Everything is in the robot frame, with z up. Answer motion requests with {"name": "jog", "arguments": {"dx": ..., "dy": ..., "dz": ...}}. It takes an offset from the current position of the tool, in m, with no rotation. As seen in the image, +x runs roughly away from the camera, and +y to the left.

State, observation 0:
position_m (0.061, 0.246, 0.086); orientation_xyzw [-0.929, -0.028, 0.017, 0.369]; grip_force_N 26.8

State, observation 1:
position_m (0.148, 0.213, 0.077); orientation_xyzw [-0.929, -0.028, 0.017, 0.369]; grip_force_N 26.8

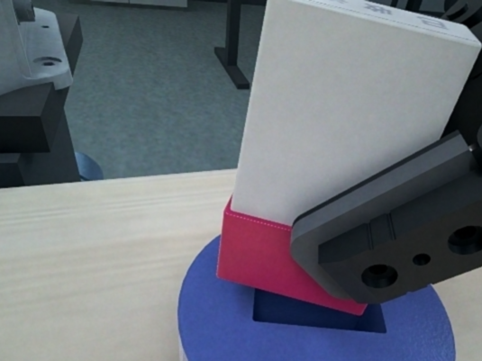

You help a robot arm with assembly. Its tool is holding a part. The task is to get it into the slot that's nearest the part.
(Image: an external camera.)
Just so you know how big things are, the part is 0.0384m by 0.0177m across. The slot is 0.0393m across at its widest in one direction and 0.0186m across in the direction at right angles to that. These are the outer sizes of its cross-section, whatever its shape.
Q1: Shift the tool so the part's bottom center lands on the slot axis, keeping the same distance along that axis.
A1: {"name": "jog", "arguments": {"dx": 0.004, "dy": -0.010, "dz": 0.000}}
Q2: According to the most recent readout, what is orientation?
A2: [-0.929, -0.028, 0.017, 0.369]
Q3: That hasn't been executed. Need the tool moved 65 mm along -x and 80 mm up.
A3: {"name": "jog", "arguments": {"dx": -0.065, "dy": 0.000, "dz": 0.080}}
